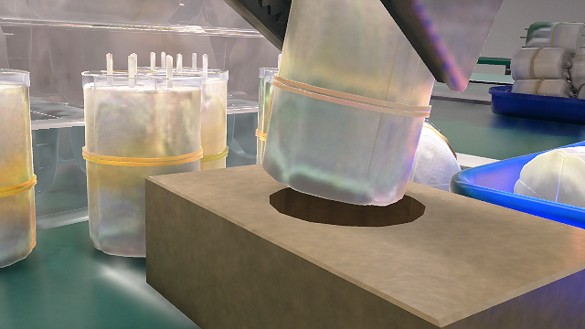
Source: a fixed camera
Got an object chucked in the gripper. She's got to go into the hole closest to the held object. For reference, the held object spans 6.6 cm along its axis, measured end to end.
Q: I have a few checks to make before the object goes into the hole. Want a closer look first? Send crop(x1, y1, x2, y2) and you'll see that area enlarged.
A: crop(210, 0, 530, 320)
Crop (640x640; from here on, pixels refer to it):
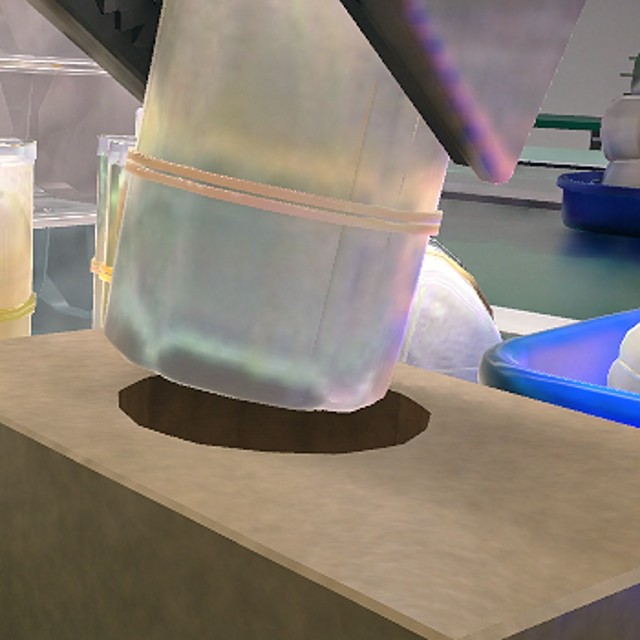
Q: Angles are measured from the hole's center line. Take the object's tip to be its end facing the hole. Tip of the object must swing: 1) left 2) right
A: 2
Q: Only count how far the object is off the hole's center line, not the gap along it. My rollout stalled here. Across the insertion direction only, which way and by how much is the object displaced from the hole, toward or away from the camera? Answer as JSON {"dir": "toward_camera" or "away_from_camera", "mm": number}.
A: {"dir": "away_from_camera", "mm": 6}
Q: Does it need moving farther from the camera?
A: No.
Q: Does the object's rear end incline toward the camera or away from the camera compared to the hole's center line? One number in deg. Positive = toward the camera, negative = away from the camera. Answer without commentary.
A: -1
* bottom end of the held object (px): (242, 367)
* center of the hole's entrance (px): (272, 405)
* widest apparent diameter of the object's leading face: 288 px
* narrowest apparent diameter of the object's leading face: 63 px
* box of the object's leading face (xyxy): [102, 327, 383, 415]
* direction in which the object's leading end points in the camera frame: [-0.20, 0.96, 0.20]
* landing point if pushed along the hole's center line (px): (241, 392)
